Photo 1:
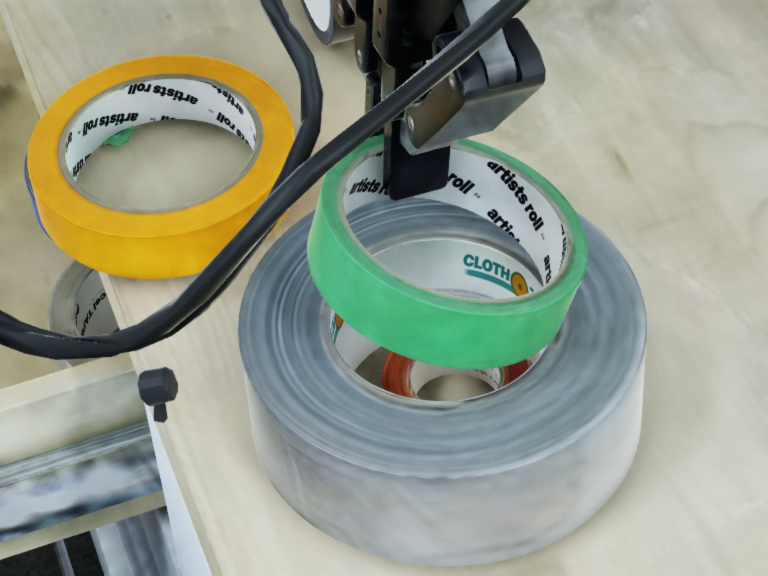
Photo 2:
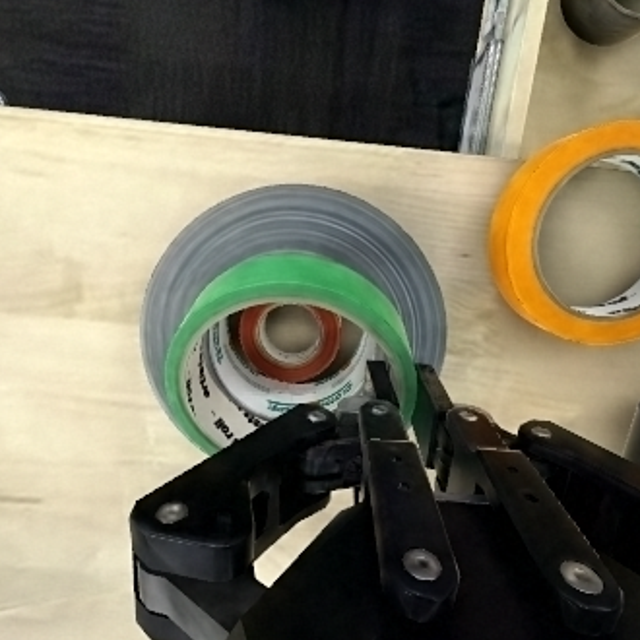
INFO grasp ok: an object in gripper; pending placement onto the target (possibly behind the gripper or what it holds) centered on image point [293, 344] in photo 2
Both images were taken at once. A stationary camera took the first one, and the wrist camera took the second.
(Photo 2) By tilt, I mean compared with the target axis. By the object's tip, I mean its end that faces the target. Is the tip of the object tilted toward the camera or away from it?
toward
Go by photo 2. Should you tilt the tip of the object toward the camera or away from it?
away
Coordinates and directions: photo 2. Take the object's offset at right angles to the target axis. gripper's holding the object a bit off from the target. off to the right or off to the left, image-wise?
to the right
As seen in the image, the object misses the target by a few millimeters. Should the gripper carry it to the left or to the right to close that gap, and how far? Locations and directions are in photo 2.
To the left, 1.9 mm
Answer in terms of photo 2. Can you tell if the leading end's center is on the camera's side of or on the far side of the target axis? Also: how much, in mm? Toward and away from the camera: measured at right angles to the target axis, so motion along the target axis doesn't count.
Camera's side, 0.7 mm
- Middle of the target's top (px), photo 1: [441, 315]
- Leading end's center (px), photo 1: [436, 273]
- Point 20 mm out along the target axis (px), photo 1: [440, 275]
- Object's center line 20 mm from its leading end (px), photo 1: [452, 229]
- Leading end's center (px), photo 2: [295, 356]
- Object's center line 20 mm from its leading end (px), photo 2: [290, 387]
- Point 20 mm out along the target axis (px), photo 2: [290, 358]
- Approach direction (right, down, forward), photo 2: [0.01, -0.23, 0.97]
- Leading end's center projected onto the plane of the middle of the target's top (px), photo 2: [297, 343]
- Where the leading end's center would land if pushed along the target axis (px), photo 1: [437, 311]
